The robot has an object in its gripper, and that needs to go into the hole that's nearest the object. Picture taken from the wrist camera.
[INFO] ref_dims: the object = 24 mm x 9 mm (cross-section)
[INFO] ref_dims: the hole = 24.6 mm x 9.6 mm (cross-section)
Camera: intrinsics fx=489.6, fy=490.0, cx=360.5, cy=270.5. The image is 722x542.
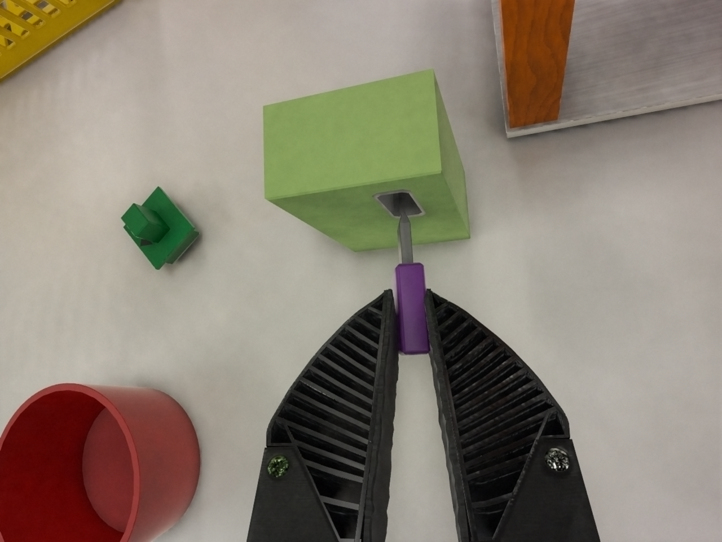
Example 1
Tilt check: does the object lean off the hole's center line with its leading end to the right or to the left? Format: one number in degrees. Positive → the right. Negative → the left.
0
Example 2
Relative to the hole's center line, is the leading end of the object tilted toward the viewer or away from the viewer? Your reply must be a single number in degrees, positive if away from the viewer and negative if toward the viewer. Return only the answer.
0
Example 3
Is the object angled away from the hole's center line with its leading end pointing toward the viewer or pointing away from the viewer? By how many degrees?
0°
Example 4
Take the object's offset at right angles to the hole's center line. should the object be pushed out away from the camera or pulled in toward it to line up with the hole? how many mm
pulled in toward the camera, 5.6 mm
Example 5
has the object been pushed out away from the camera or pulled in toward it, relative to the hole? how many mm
pushed out away from the camera, 5.6 mm
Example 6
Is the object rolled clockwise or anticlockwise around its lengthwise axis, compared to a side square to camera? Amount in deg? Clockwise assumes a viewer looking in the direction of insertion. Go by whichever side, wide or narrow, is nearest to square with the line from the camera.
5° clockwise
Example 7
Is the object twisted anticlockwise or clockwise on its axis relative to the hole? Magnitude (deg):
17° clockwise
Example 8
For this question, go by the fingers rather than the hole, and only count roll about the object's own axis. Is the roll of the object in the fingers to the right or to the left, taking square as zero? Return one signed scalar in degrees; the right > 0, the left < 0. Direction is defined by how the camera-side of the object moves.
7
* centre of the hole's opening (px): (400, 205)
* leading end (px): (402, 215)
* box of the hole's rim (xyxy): [375, 191, 423, 217]
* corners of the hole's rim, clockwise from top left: (375, 196), (407, 191), (423, 213), (395, 217)
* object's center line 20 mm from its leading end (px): (407, 275)
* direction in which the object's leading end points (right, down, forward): [-0.06, -0.98, 0.17]
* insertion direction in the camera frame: [-0.05, -0.98, 0.17]
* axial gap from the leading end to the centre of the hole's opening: 1.6 mm
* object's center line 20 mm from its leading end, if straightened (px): (406, 275)
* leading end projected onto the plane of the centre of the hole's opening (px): (402, 210)
